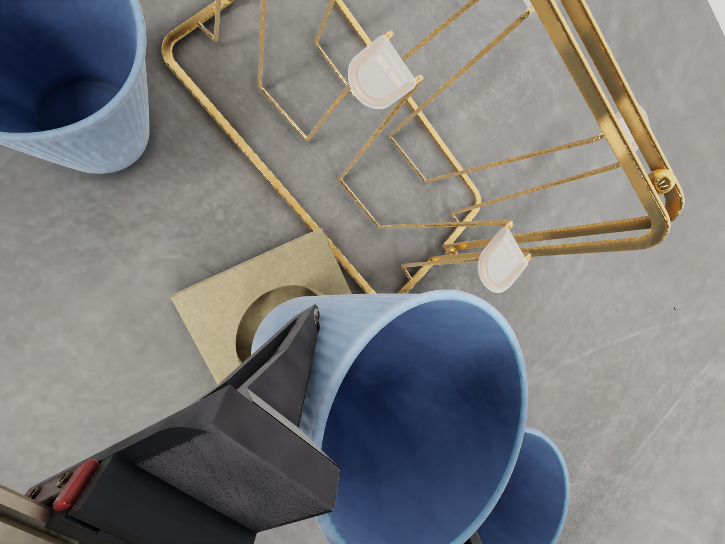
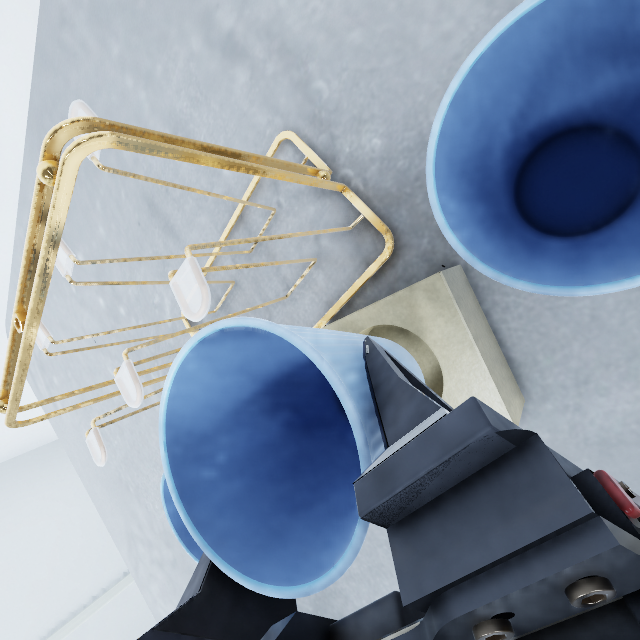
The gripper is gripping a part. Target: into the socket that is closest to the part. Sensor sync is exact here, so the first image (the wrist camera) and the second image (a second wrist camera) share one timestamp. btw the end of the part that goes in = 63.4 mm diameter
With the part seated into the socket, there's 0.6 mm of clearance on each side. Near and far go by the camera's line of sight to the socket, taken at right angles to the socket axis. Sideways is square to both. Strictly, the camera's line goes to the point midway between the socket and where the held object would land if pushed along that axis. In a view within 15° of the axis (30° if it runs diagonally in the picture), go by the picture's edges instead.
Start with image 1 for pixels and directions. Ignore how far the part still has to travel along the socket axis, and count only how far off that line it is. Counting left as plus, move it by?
1.2 mm
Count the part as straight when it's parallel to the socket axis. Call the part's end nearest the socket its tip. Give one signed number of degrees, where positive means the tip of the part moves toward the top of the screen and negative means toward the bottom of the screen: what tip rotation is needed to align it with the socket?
-3
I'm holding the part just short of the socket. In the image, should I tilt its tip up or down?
Down
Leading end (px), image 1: (302, 348)
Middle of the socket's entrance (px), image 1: (293, 339)
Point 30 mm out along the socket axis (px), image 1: (304, 349)
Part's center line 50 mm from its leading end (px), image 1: (348, 375)
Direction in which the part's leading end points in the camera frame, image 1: [-0.52, -0.06, 0.85]
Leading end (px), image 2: (376, 386)
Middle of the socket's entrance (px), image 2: (389, 376)
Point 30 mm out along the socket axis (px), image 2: (367, 394)
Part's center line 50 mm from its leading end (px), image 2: (333, 408)
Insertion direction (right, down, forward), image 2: [0.56, -0.21, 0.80]
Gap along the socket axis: 21.2 mm
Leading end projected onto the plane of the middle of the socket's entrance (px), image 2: (391, 374)
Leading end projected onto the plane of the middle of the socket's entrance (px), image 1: (295, 341)
